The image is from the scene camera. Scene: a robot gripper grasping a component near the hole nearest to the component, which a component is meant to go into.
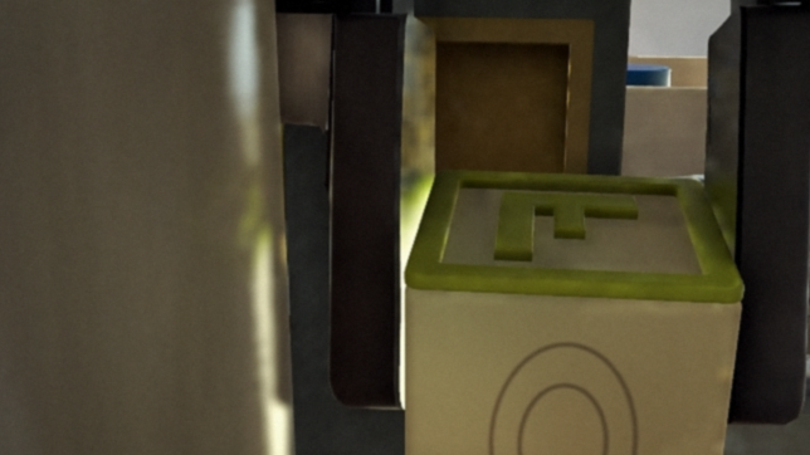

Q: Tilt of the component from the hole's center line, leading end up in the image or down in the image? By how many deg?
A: up, 7.0°

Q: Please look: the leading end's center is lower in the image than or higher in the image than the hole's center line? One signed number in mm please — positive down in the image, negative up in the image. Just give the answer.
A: +11.1

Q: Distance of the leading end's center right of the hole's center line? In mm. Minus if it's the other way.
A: +14.3

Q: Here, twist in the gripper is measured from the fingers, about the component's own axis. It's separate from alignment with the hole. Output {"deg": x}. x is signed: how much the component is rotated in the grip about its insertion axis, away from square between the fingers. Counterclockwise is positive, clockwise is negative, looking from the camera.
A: {"deg": -2.2}

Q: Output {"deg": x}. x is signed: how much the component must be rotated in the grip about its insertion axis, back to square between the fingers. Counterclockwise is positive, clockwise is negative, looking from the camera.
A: {"deg": 2.2}

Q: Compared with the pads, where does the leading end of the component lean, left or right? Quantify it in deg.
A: left, 0.9°
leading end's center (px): [560, 301]
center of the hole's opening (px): [460, 155]
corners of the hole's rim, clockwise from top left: [355, 37], [571, 43], [561, 268], [357, 259]
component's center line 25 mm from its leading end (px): [558, 416]
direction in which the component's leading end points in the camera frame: [0.08, -0.37, 0.93]

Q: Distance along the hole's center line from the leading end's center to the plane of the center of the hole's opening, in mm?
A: Hard to tell from nearly end-on: roughly 29 to 45 mm. A side view would settle it.
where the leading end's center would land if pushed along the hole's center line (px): [560, 233]
